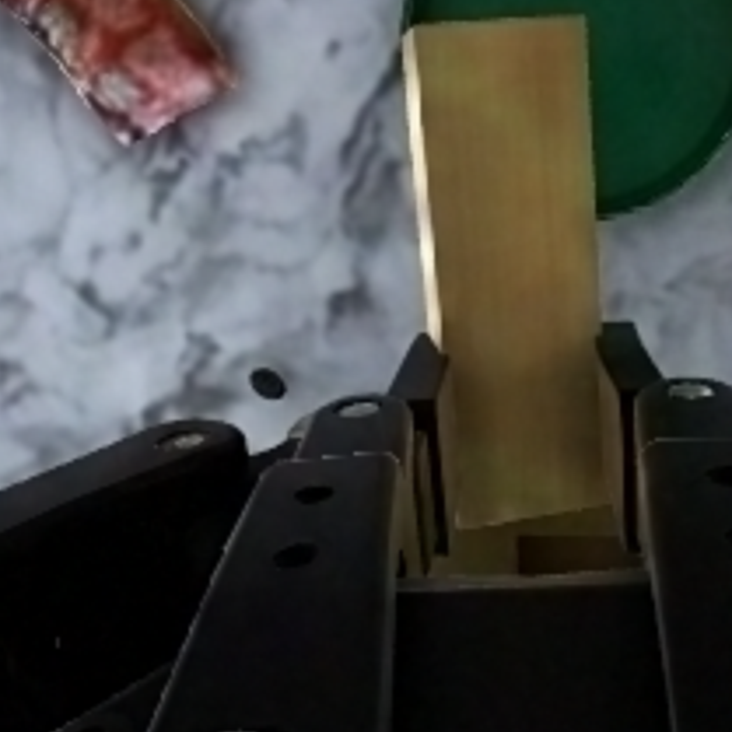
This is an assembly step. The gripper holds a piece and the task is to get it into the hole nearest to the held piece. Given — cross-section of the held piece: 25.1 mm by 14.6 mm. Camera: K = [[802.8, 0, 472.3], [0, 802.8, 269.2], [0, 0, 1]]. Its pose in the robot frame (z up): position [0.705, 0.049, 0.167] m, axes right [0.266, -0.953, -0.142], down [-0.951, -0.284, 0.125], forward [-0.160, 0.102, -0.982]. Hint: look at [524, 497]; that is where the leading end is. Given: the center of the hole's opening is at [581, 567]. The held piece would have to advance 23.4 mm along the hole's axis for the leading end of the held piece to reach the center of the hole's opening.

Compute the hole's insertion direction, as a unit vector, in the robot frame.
[-0.90, -0.31, -0.32]

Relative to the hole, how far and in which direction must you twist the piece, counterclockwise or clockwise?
Twist it 20° clockwise.

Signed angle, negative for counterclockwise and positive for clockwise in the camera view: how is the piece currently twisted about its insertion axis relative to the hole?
-20°

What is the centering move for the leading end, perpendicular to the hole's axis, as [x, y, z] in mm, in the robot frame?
[5.1, -7.3, -7.4]

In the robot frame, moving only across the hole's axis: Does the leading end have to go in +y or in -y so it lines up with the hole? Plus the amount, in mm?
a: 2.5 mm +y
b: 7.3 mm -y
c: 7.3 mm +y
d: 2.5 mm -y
b

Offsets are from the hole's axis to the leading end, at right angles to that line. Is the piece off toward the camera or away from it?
toward

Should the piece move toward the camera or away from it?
away

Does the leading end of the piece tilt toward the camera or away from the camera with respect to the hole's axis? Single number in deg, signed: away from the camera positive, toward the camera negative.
-14

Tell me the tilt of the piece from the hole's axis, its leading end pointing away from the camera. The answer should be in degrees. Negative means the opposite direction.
-14

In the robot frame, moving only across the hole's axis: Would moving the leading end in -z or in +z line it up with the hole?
-z

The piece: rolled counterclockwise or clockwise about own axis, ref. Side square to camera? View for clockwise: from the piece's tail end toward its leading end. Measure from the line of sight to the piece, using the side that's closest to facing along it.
Counterclockwise

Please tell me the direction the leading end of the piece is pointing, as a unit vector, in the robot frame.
[-0.94, -0.34, -0.07]
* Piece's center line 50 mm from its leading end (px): [502, 197]
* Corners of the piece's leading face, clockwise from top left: [443, 490], [582, 467], [612, 504], [458, 531]
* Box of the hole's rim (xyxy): [507, 535, 658, 603]
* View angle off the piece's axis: 63°
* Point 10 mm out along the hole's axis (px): [579, 526]
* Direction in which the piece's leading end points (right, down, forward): [0.08, 0.98, 0.19]
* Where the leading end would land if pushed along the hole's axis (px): [533, 599]
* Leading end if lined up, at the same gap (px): [576, 466]
